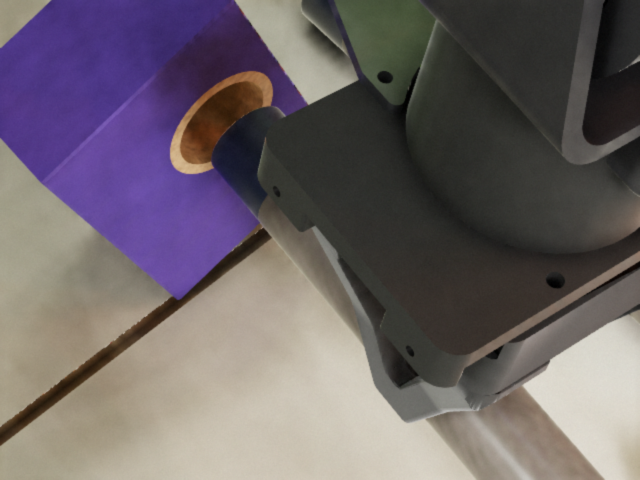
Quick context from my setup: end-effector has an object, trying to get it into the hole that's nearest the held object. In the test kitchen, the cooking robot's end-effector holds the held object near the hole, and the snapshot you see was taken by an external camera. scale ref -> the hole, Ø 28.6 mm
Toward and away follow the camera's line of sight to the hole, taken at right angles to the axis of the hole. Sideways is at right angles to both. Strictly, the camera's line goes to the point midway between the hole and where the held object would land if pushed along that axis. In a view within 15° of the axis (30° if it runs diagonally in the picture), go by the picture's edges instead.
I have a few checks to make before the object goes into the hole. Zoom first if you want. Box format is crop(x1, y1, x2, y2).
crop(130, 10, 330, 210)
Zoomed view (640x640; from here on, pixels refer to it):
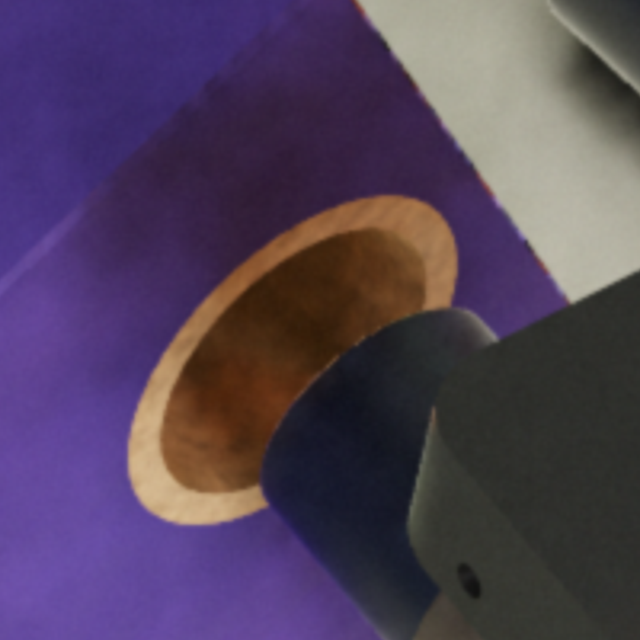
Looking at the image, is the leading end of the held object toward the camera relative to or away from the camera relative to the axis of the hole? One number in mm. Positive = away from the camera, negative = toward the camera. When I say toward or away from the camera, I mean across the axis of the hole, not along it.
2.5
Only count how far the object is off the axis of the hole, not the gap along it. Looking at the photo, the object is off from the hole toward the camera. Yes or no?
No
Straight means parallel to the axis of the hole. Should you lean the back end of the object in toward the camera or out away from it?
toward
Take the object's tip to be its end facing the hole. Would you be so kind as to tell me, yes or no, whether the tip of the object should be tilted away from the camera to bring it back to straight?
Yes
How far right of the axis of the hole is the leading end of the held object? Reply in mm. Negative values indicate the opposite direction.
1.9
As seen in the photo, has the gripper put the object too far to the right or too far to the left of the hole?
It has put it too far to the right.
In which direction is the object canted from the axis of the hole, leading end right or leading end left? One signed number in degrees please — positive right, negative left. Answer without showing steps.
4
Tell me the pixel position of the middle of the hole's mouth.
(294, 362)
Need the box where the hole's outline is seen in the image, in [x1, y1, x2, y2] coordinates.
[160, 228, 426, 493]
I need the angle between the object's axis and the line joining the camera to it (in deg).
64 deg
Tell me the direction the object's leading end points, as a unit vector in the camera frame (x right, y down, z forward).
[-0.60, -0.70, 0.38]
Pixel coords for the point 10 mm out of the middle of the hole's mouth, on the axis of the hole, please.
(367, 435)
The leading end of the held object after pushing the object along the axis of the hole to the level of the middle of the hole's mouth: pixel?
(320, 357)
